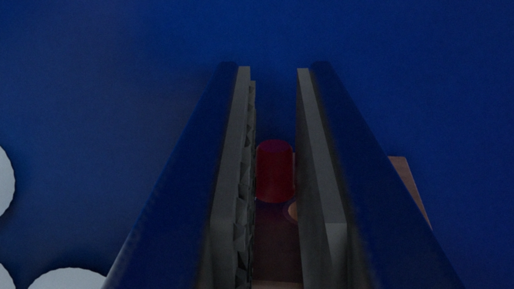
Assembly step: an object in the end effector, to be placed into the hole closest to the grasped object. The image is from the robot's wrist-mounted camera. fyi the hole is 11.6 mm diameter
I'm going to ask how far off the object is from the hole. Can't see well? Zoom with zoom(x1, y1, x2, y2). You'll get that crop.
zoom(140, 49, 380, 289)
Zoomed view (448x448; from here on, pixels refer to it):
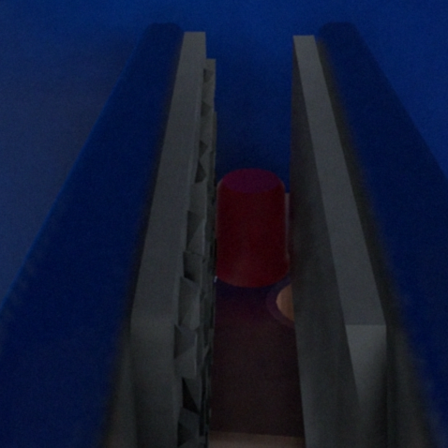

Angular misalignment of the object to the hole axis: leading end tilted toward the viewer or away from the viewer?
away

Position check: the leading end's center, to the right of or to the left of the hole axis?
left

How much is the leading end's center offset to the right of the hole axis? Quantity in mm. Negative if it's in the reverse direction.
-9

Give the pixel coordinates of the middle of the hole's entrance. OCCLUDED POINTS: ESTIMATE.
(331, 302)

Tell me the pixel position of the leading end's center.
(250, 266)

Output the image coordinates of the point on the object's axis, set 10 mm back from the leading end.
(250, 180)

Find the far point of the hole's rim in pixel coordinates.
(329, 276)

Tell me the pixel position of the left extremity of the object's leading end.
(211, 265)

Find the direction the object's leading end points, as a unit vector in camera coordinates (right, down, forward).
[0.01, 0.90, 0.43]

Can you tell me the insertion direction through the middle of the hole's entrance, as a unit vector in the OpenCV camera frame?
[0.02, 0.93, 0.37]

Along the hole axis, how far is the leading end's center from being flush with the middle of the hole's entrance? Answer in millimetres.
4 mm

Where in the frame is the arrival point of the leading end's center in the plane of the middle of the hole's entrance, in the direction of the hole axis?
(250, 302)

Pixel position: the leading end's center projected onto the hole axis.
(332, 265)

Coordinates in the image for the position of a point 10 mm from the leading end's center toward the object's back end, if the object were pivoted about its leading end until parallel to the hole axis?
(250, 178)
